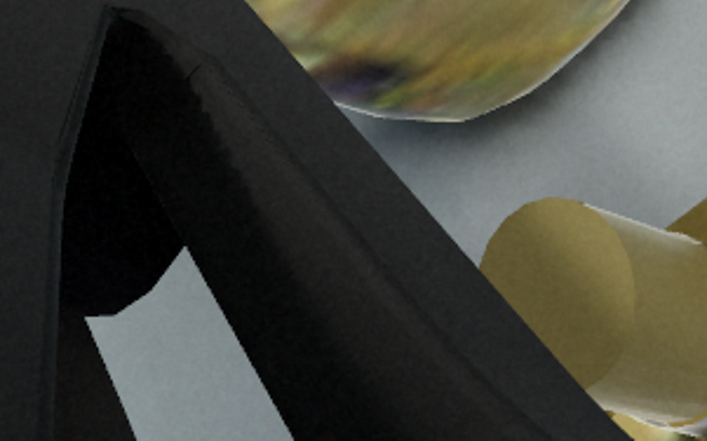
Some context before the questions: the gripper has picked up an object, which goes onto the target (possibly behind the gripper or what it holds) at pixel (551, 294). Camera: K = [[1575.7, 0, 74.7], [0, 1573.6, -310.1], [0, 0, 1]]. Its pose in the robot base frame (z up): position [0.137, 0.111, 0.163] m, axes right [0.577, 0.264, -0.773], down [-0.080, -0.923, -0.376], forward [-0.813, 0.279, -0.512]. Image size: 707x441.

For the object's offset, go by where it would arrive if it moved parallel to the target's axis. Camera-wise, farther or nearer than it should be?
Farther
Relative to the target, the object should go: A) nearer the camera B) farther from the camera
A
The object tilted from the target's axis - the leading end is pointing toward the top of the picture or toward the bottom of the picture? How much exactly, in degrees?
down, 6°
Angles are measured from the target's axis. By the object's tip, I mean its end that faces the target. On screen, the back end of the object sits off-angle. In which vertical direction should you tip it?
Down
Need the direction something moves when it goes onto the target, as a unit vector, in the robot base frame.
[0.00, 0.00, -1.00]
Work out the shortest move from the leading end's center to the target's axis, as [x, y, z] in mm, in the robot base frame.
[4.0, 0.0, 0.0]
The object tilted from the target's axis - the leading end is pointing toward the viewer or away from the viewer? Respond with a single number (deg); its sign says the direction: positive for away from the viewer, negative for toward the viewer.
-8
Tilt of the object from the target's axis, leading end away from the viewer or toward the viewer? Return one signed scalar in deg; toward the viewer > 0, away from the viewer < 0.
8
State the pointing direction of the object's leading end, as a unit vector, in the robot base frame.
[0.13, -0.10, -0.99]
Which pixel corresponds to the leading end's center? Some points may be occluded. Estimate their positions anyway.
(137, 174)
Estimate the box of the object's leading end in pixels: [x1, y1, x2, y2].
[55, 38, 227, 319]
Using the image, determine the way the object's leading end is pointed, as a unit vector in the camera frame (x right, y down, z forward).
[0.81, 0.46, 0.37]
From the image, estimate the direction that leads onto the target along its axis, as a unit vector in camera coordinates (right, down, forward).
[0.77, 0.38, 0.51]
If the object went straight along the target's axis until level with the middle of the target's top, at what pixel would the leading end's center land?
(499, 279)
